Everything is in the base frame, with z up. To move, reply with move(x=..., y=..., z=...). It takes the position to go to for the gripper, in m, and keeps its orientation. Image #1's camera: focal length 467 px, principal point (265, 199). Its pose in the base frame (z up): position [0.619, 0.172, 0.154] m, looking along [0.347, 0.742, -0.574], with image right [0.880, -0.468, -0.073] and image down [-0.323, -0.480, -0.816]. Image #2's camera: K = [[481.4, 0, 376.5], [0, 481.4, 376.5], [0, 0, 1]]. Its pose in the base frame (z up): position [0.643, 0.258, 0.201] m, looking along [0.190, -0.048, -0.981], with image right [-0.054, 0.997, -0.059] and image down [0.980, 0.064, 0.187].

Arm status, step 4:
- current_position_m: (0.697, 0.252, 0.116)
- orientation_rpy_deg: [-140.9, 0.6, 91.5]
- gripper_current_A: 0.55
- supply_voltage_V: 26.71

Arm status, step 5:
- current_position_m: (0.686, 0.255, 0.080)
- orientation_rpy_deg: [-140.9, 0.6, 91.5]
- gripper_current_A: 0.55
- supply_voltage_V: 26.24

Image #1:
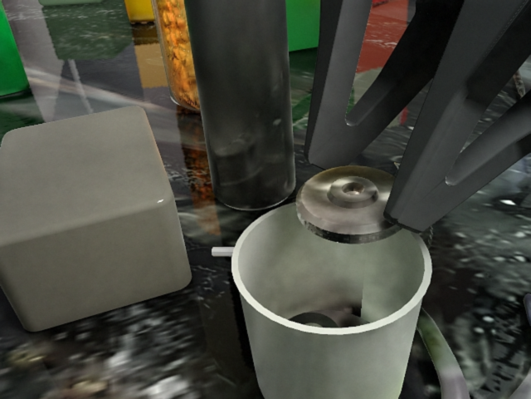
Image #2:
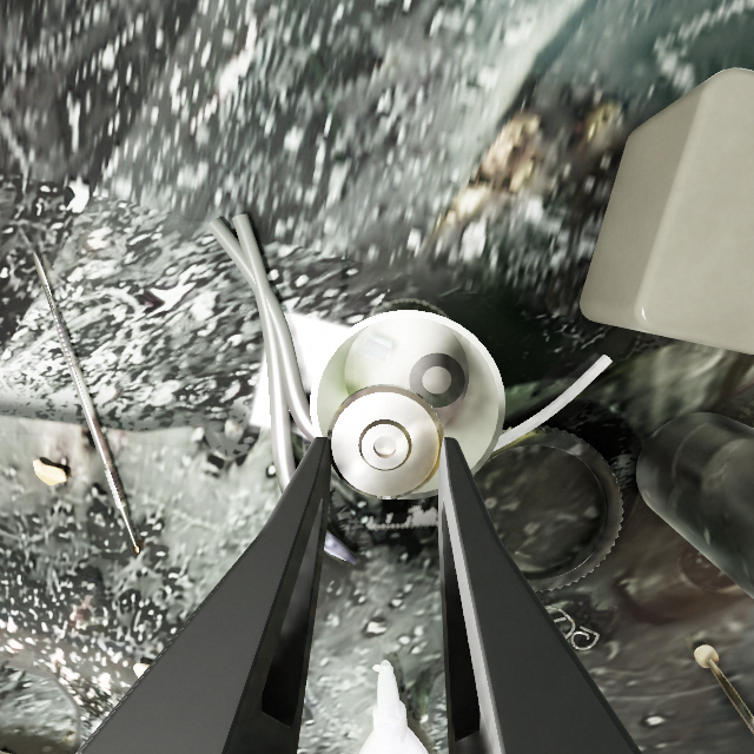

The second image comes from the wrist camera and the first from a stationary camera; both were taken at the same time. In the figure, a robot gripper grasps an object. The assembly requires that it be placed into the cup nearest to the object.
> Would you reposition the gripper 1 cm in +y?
move(x=0.686, y=0.265, z=0.080)
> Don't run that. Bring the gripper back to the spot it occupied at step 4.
move(x=0.697, y=0.252, z=0.116)
